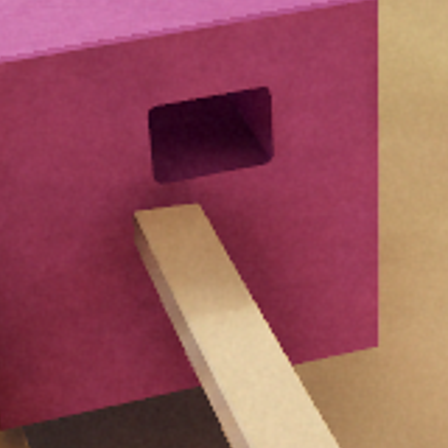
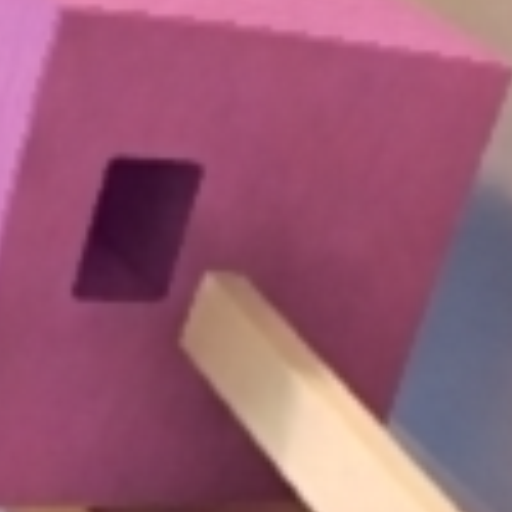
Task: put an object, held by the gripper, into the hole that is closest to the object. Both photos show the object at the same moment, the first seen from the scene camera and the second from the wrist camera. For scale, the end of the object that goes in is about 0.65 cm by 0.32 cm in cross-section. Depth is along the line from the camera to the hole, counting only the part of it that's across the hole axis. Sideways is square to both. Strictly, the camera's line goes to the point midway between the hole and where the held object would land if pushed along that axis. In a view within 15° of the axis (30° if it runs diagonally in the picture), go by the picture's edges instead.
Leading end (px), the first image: (166, 223)
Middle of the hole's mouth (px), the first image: (211, 135)
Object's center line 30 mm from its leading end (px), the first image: (281, 412)
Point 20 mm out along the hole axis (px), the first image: (286, 254)
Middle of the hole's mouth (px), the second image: (137, 230)
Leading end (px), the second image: (211, 310)
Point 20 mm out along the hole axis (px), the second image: (258, 348)
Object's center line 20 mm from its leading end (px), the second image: (326, 429)
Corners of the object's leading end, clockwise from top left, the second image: (204, 268), (244, 274), (218, 350), (178, 346)
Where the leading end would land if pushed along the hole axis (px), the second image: (200, 299)
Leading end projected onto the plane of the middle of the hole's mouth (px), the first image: (160, 213)
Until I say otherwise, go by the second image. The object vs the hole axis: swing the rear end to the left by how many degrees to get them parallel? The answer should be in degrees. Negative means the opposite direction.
-1
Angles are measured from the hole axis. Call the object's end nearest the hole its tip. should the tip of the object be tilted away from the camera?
no
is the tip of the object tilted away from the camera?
yes
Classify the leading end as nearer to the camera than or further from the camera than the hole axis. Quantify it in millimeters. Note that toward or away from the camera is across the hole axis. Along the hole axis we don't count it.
Further, 8.2 mm
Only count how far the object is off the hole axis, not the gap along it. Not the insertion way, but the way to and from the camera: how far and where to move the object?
8.2 mm closer to the camera
